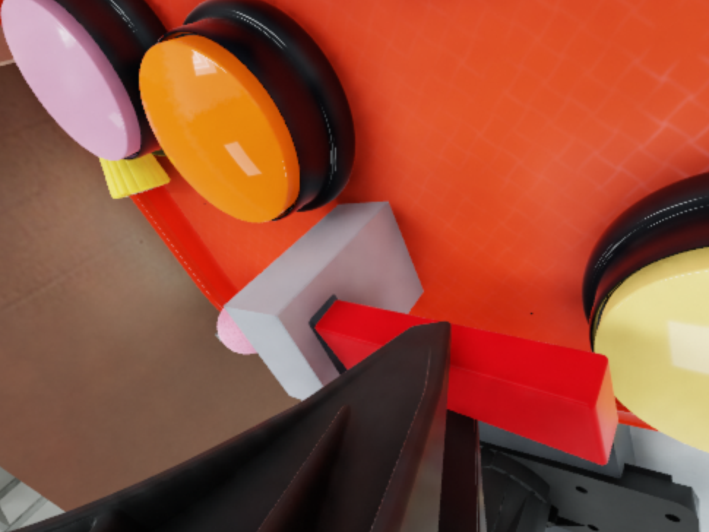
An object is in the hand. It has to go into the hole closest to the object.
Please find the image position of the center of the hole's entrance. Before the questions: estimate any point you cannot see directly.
x=338, y=337

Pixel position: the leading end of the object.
x=343, y=337

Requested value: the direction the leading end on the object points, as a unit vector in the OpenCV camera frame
[-0.77, -0.09, 0.63]

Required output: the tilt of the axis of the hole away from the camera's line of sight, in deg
47 degrees

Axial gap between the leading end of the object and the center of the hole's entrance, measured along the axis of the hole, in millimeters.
1.6 mm

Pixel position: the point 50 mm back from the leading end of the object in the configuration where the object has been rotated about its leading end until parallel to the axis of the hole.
x=464, y=361

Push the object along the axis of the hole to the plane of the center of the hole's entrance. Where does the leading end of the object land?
x=340, y=336

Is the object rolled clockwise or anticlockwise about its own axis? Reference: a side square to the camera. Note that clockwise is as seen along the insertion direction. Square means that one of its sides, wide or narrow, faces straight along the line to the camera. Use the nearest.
Clockwise

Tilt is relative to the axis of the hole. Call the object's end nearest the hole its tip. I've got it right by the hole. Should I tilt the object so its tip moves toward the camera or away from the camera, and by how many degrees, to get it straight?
Tip toward the camera, 3°

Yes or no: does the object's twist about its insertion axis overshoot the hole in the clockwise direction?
No

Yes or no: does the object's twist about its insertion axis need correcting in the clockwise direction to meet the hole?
Yes

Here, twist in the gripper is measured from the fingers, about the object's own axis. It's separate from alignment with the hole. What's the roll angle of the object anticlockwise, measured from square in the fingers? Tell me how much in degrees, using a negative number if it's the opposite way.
7

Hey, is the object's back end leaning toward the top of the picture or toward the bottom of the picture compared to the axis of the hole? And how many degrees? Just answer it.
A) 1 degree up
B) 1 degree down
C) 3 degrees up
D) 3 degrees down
D

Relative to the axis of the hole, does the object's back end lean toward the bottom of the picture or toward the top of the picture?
Down
